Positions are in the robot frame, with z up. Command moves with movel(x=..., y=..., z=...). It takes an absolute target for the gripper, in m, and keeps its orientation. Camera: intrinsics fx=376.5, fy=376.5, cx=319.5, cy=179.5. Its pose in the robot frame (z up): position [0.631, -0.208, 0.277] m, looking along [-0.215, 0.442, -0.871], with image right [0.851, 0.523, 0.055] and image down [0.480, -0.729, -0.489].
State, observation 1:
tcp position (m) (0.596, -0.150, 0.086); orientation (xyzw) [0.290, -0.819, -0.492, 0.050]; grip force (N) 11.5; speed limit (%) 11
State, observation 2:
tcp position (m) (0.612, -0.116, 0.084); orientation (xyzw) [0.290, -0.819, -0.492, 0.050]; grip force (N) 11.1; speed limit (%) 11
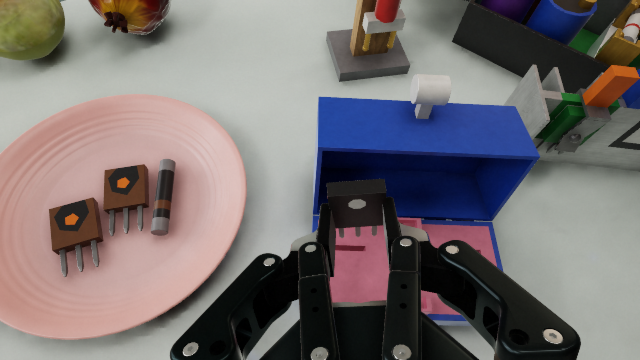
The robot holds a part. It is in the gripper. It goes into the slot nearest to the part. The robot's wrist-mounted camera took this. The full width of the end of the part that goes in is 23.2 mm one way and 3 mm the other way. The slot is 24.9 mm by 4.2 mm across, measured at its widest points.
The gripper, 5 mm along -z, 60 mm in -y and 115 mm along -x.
movel(x=0.497, y=-0.176, z=0.079)
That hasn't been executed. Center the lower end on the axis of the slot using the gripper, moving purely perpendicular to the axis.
movel(x=0.608, y=-0.113, z=0.084)
